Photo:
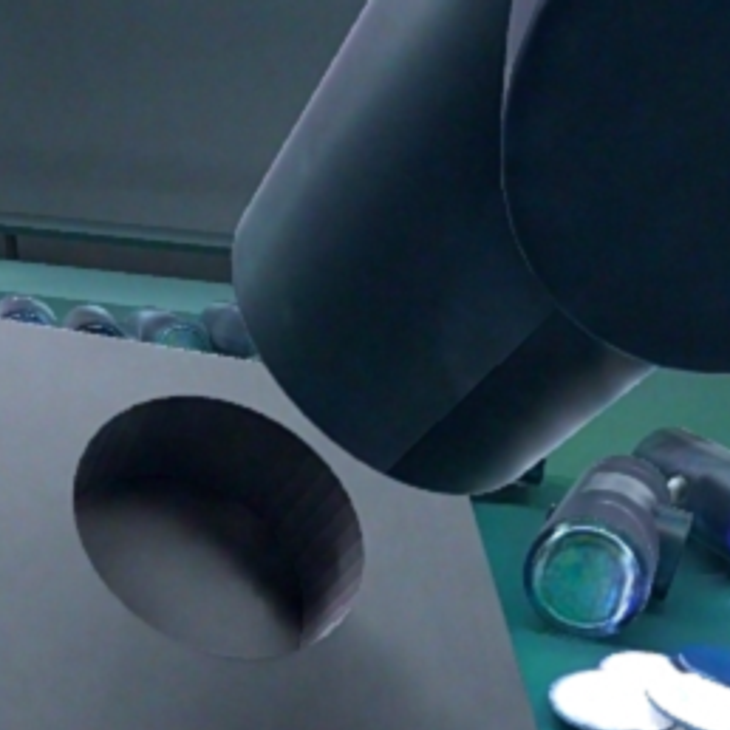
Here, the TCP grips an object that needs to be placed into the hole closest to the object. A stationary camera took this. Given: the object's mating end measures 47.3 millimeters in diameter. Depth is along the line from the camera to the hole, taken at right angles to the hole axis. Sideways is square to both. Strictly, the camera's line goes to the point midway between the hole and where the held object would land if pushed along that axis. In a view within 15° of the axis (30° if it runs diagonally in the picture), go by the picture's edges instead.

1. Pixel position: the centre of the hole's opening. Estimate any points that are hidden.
(232, 520)

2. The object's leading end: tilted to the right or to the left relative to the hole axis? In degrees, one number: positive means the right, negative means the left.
-3

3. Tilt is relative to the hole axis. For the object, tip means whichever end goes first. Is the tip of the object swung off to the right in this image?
No.

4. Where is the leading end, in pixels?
(396, 343)

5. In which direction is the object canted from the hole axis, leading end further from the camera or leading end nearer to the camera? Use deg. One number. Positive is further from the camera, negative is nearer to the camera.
-2

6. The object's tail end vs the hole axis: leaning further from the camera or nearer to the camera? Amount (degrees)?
further, 2°

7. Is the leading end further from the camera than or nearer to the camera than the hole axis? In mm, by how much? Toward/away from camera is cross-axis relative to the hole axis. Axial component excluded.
further, 6 mm

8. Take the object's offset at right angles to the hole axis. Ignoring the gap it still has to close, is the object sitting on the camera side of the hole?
No

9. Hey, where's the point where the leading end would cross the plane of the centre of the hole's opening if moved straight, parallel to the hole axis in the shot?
(267, 510)

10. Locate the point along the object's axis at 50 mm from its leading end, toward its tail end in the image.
(692, 10)

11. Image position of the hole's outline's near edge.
(150, 626)

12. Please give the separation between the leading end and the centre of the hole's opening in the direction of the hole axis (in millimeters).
45 mm
